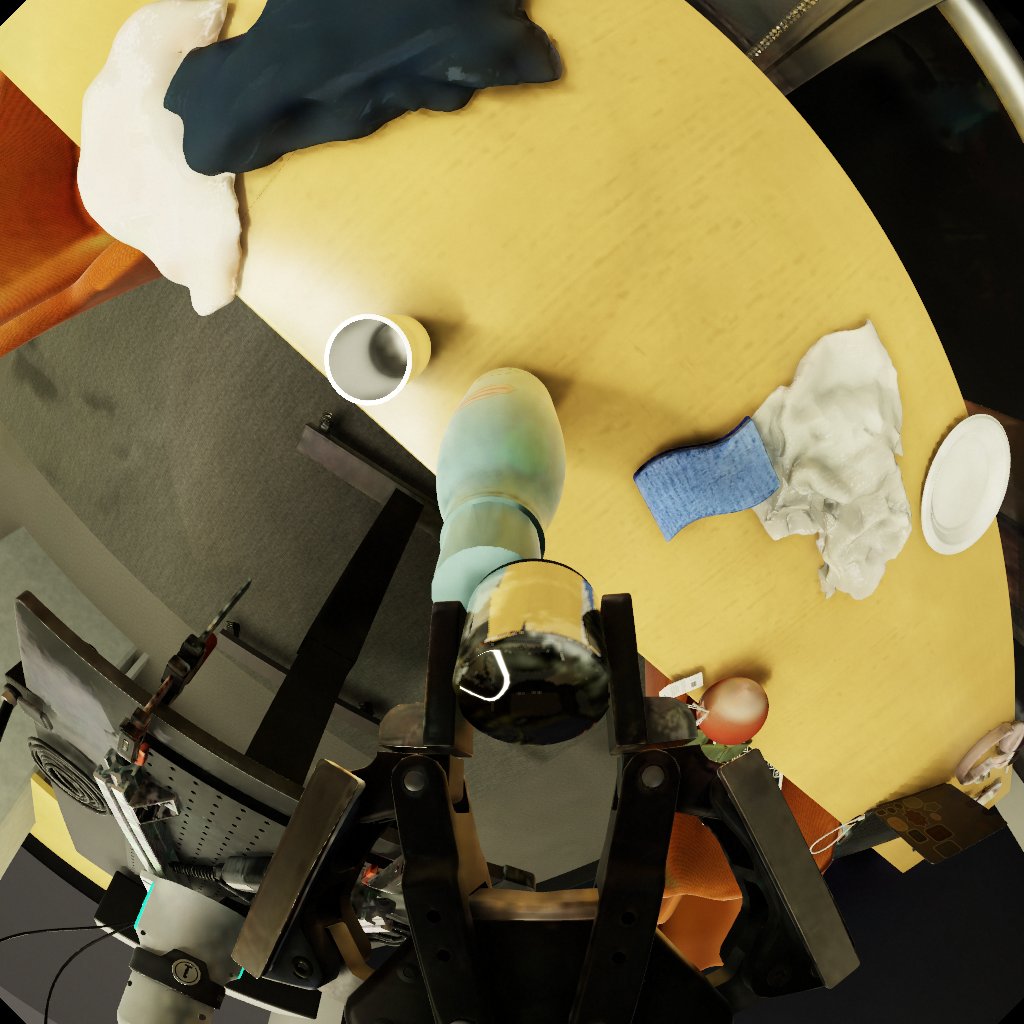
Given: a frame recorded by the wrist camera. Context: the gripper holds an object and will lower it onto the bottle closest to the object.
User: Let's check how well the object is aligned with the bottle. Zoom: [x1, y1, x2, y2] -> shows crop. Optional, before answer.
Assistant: [320, 410, 660, 750]
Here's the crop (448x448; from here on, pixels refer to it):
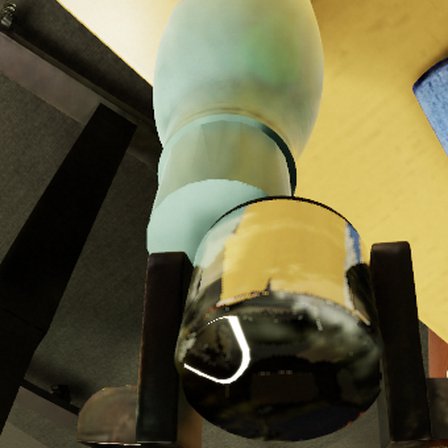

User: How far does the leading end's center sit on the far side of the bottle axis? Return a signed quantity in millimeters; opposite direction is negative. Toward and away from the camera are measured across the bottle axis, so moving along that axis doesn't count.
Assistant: 3.6

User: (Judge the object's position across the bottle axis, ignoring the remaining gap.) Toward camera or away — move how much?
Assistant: 3.6 mm toward the camera.
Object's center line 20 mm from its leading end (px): [282, 330]

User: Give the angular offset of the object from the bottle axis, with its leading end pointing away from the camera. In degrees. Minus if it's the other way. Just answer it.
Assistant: -1
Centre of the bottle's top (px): [220, 245]
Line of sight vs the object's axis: 37°

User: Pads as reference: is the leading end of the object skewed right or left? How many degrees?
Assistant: 2° left
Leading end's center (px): [282, 267]
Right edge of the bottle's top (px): [296, 247]
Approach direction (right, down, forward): [0.02, -0.40, 0.92]
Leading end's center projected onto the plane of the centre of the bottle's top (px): [282, 261]
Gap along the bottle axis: 2.5 mm
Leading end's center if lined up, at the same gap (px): [220, 251]

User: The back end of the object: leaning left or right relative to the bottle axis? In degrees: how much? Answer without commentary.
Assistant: 1° left
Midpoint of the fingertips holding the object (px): [282, 262]

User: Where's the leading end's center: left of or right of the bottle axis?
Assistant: Right
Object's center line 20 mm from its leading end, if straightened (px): [284, 328]
